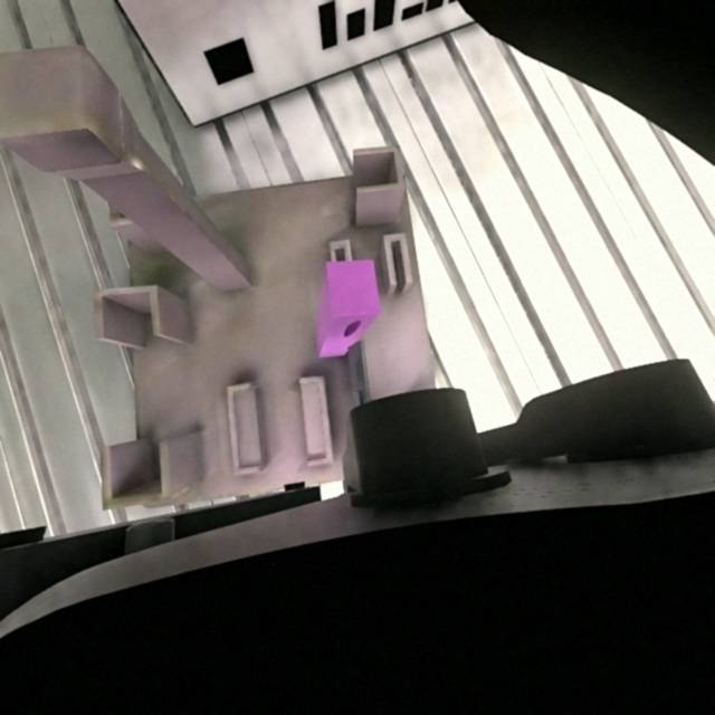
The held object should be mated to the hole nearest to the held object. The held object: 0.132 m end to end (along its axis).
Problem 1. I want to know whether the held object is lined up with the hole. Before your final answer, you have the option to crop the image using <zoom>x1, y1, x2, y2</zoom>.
<zoom>290, 280, 420, 410</zoom>
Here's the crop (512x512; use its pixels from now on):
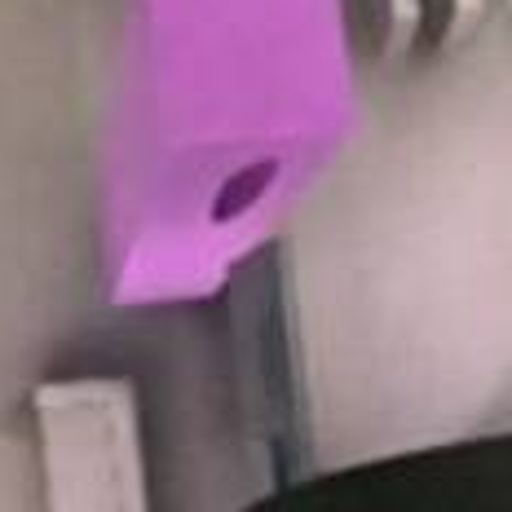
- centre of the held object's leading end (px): (254, 250)
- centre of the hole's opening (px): (240, 194)
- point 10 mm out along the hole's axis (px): (251, 281)
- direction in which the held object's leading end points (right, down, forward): [-0.10, -0.99, 0.04]
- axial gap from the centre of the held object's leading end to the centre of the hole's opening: 8 mm
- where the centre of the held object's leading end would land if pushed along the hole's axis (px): (245, 181)
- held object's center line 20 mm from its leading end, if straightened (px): (277, 438)
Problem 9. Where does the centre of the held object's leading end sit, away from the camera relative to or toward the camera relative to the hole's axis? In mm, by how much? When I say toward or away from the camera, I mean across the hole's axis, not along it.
Unclear from this view: probably between 13 mm toward and 3 mm toward. A closer look or another angle would help.
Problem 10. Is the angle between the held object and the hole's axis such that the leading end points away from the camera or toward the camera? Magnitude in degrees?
toward, 4°
